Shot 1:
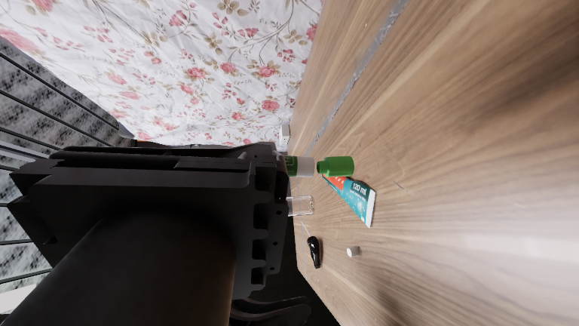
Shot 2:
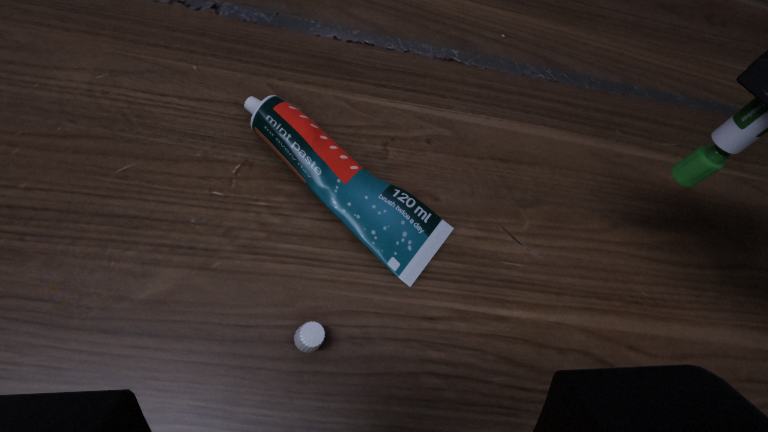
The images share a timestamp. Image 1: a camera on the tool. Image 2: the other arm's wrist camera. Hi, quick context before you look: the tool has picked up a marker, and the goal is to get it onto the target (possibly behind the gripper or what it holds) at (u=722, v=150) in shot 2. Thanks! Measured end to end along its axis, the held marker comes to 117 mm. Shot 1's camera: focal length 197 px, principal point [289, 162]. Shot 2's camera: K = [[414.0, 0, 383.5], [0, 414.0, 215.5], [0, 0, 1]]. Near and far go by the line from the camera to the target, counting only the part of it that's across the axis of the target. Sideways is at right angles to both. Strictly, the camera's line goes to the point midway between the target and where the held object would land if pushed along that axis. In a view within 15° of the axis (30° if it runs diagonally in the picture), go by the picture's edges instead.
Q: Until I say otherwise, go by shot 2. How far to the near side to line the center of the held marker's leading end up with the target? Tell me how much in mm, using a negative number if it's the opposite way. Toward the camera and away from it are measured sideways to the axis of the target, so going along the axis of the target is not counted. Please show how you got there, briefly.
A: Shot 2: leading end at [724, 143], target at [722, 150]
Shot 1: leading end at [312, 167], target at [318, 167]
Let g be the gap along the axis, d the offset away from shot 2's camera, and s the offset downward in shot 2
s ≈ -2.4 mm
In shot 2 it looks 3.1 mm out along the axis: 0.88 g + 0.48 d = 3.1
In shot 1 it looks -0.5 mm across the axis (down is positive): -0.77 d + 0.64 s = -0.5
Solving: g = 4.3 mm, d = -1.3 mm
Answer: -1.3

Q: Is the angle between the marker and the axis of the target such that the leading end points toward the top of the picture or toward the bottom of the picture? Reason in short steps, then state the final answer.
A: Leading end at [724, 143]
20 mm back along its center line: [758, 117]
If it were straight, that would be at [759, 119]
The difference has a component of 2.9 px toward the top of the picture
At about 2.07 px/mm, that's 2.9 / 2.07 = 1.4 mm
Its back end leans asin(1.4 / 20) = 4° that way, so its leading end points toward the bottom of the picture
Answer: Down
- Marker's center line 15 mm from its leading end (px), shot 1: [294, 166]
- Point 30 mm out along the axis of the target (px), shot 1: [281, 169]
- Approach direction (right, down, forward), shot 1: [0.99, -0.04, 0.15]
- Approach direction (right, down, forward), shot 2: [-0.20, 0.46, 0.86]
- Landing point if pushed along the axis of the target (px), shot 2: [717, 147]
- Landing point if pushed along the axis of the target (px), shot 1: [317, 167]
